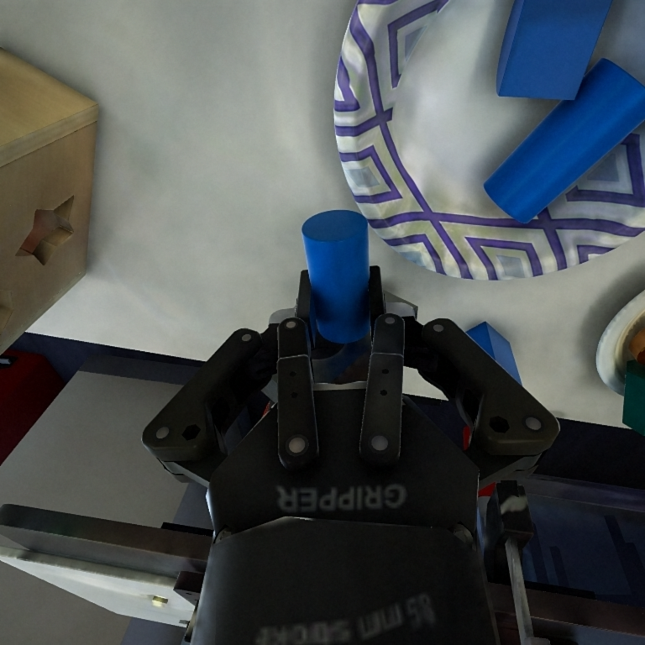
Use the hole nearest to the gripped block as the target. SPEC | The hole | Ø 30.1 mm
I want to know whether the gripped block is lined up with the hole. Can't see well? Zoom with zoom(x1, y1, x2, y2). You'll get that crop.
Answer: zoom(240, 230, 440, 430)
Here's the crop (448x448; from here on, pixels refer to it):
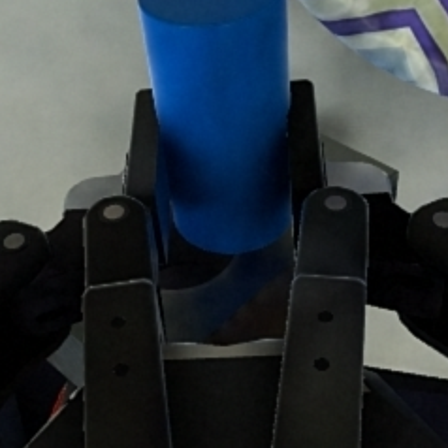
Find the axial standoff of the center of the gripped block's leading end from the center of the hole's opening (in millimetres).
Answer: 10 mm
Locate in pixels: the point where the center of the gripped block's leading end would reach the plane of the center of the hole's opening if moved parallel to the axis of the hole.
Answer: (235, 239)
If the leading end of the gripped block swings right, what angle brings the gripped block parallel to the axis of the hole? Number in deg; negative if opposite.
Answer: -0.9
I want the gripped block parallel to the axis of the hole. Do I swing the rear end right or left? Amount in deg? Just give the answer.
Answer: Right, 0.9°
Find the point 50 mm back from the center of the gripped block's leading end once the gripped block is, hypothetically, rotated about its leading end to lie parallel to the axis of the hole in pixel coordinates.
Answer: (219, 33)
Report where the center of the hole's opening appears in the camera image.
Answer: (177, 244)
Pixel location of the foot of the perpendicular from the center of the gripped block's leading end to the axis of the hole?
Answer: (173, 217)
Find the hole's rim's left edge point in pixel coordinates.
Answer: (117, 251)
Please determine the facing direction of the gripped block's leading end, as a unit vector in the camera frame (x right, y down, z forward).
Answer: [0.11, 0.74, 0.67]
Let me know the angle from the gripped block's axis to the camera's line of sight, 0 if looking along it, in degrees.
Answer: 47.4°
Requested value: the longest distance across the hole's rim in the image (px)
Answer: 119 px
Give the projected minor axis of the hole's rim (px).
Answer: 85 px
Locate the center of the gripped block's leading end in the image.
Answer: (233, 211)
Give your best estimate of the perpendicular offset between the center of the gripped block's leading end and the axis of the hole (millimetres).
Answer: 15 mm
